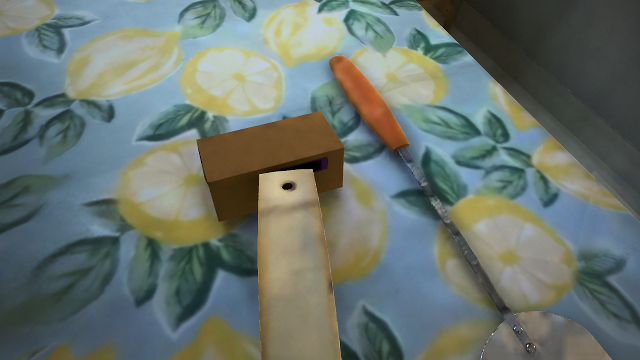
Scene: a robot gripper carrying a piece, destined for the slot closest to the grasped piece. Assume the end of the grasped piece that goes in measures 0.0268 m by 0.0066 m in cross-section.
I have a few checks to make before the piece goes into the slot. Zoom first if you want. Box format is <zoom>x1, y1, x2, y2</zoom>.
<zoom>220, 150, 420, 350</zoom>
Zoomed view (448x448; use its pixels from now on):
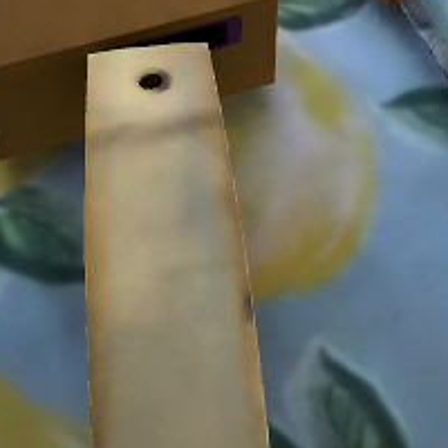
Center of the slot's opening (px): (170,48)
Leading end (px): (146,55)
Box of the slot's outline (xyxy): [110, 21, 227, 72]
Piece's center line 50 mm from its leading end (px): (163,225)
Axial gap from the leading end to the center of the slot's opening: 4.2 mm
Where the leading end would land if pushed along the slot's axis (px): (140,43)
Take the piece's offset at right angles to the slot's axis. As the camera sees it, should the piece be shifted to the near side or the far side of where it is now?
the far side
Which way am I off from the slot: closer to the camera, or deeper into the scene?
Closer to the camera.
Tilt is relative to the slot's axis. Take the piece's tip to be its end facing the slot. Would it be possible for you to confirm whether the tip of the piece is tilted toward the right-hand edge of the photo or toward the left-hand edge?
It is tilted toward the right-hand edge.
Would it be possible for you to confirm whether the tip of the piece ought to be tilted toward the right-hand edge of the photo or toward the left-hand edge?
It ought to be tilted toward the left-hand edge.
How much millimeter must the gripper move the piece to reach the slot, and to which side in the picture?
5.6 mm to the right
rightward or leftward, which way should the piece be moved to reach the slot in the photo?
rightward
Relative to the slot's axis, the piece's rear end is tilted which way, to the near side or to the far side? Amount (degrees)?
Near side, 10°
